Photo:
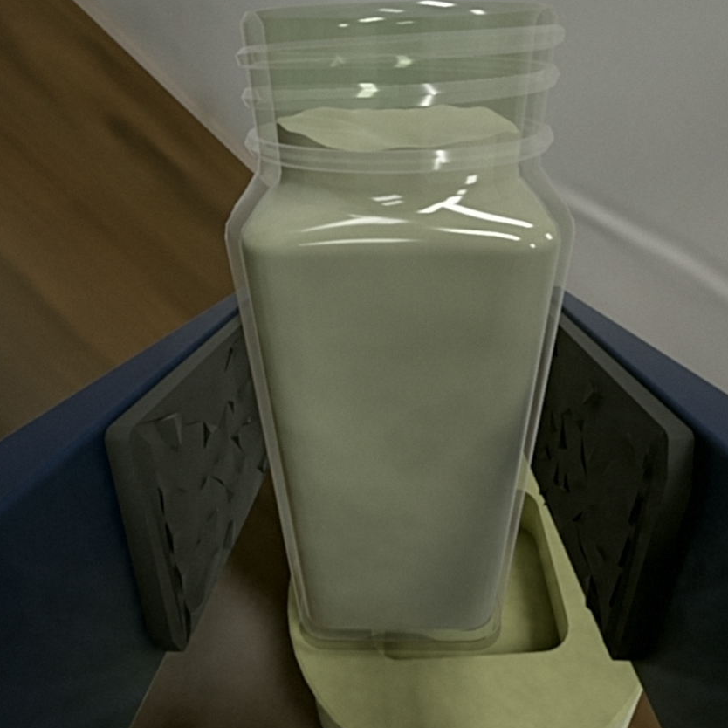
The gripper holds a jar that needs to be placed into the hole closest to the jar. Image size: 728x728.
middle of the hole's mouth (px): [460, 564]

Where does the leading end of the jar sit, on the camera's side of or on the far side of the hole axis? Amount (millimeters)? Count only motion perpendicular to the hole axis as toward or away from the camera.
0.9 mm to the camera's side

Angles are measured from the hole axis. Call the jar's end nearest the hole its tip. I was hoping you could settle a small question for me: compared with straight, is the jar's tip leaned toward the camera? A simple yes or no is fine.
Yes
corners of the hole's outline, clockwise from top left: [376, 501], [533, 486], [576, 650], [370, 661]
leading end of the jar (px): [399, 562]
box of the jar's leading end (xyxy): [293, 495, 506, 651]

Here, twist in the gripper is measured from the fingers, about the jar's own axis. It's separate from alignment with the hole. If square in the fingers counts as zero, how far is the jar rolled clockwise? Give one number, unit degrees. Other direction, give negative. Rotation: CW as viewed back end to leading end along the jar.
-1
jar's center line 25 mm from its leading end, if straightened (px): [379, 492]
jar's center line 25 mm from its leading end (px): [398, 482]
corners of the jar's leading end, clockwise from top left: [319, 495], [478, 495], [506, 651], [293, 650]

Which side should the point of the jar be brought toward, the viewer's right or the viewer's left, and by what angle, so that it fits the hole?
The viewer's right, 9°

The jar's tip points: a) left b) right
a
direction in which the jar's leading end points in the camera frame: [0.02, 0.82, 0.57]
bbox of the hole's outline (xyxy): [370, 486, 576, 661]
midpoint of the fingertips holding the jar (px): [399, 362]

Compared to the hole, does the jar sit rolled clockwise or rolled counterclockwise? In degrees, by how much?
0°
